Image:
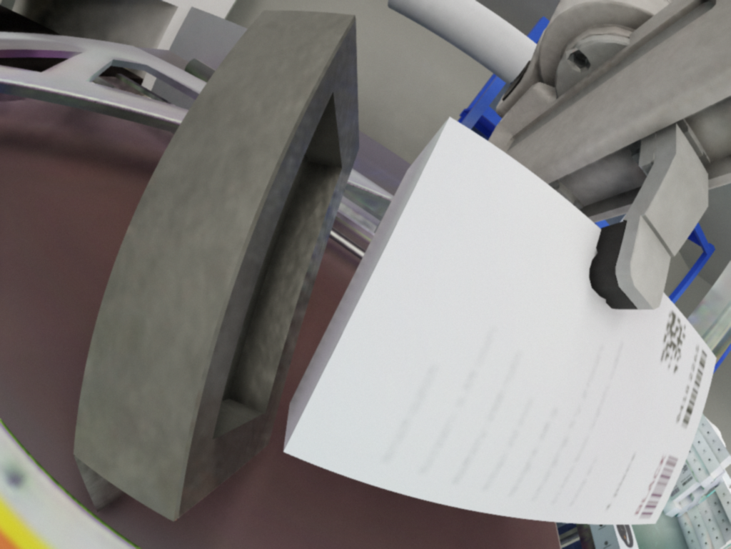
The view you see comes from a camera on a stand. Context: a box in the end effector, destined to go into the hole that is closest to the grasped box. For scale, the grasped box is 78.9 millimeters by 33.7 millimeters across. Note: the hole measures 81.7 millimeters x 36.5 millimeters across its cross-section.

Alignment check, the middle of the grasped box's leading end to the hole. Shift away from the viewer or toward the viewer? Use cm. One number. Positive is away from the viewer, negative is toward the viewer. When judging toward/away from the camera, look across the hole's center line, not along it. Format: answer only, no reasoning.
0.14
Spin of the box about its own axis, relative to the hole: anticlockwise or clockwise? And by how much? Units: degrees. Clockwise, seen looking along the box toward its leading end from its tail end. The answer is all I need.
anticlockwise, 5°
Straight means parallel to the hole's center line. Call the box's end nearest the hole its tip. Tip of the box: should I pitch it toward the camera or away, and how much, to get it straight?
Away, 11°
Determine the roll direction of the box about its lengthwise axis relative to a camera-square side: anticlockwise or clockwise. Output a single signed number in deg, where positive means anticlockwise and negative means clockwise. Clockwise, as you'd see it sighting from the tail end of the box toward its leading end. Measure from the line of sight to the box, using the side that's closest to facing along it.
-9
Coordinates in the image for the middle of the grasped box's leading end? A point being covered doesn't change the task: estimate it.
(360, 275)
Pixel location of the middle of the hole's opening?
(290, 266)
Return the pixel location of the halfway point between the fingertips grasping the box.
(559, 304)
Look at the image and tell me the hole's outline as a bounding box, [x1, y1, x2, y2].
[212, 91, 342, 439]
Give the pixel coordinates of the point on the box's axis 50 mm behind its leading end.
(518, 358)
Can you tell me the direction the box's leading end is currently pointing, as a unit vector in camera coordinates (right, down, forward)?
[-0.88, -0.46, -0.12]
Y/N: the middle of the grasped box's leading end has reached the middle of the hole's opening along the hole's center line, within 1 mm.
no
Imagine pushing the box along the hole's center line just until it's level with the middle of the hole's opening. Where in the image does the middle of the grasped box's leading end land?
(290, 257)
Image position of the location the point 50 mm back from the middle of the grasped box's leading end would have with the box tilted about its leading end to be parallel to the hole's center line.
(549, 325)
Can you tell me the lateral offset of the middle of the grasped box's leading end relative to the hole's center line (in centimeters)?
0.25 cm
